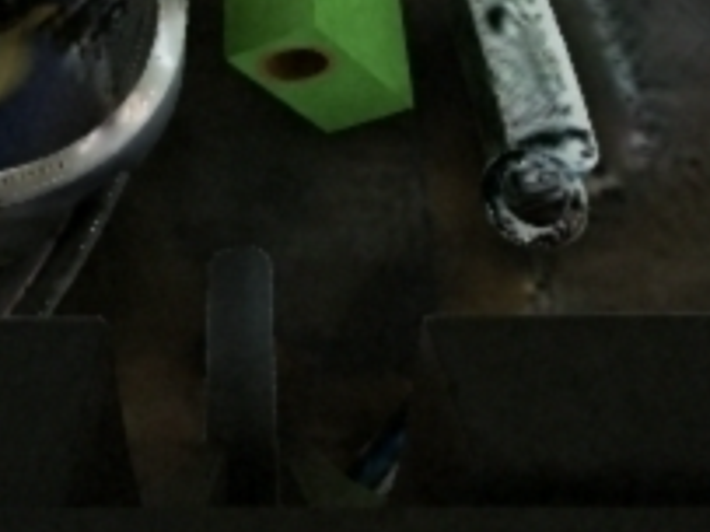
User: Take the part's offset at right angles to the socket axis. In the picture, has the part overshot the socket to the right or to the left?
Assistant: It has overshot to the left.

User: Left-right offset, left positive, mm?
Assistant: 11.6 mm
